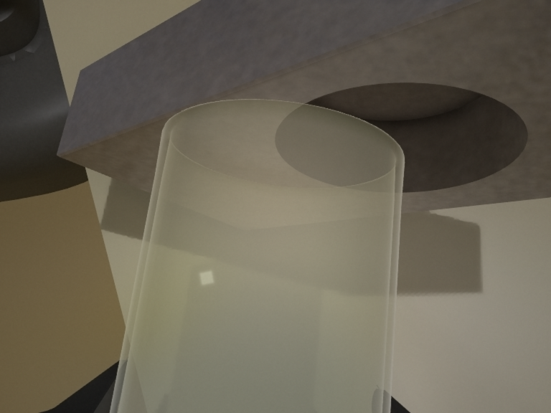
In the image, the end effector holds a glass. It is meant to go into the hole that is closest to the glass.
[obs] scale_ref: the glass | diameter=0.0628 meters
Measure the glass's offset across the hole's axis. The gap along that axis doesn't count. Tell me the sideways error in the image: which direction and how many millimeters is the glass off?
Left, 29.7 mm

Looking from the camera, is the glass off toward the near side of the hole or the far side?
Near side

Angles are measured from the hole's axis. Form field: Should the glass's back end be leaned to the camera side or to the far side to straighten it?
The back end should be leaned 4° to the camera side.
